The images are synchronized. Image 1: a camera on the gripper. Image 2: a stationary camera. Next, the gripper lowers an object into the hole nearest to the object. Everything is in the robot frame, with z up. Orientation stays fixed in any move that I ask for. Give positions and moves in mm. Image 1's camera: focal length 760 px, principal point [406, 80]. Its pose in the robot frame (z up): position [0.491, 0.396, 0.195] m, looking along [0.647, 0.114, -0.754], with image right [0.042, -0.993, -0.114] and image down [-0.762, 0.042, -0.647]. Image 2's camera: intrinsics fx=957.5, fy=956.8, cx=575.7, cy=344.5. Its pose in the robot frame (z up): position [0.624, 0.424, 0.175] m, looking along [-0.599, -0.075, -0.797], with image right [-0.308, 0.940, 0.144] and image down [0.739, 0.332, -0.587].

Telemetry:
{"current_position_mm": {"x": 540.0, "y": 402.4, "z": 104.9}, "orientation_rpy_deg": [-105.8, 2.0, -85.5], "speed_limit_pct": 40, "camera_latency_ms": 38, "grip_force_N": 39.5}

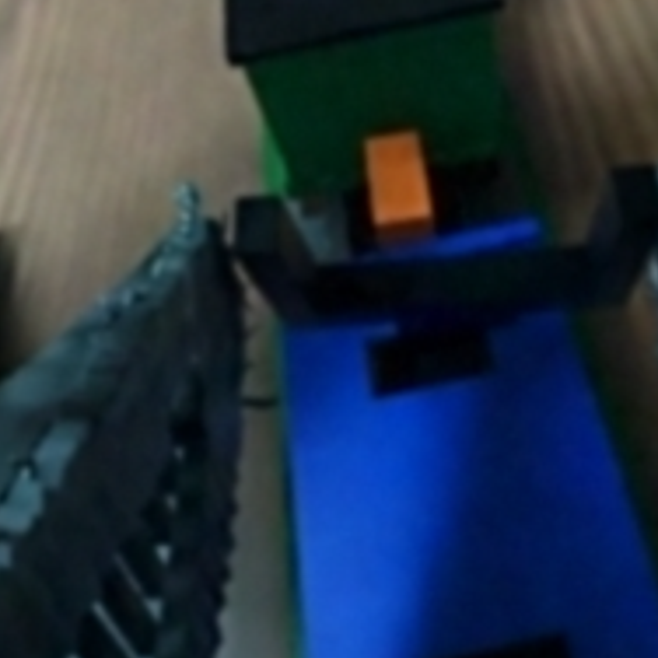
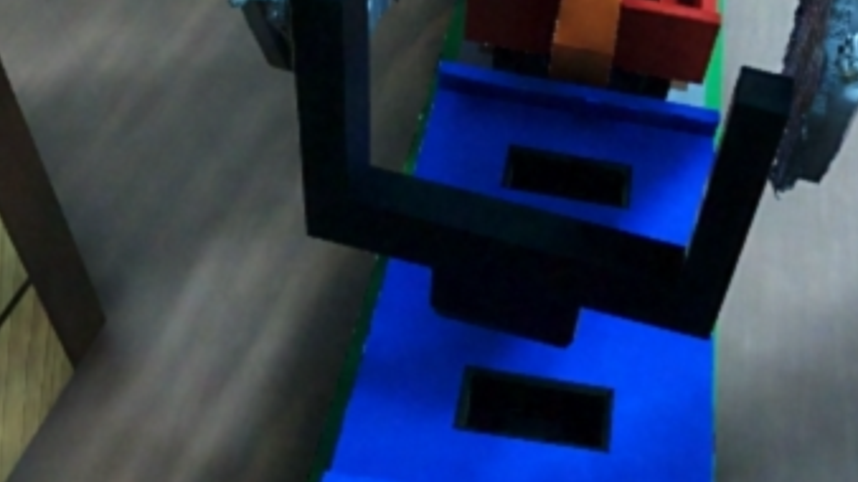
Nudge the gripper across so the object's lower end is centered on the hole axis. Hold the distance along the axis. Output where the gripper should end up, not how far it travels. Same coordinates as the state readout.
{"x": 539.8, "y": 408.9, "z": 104.9}
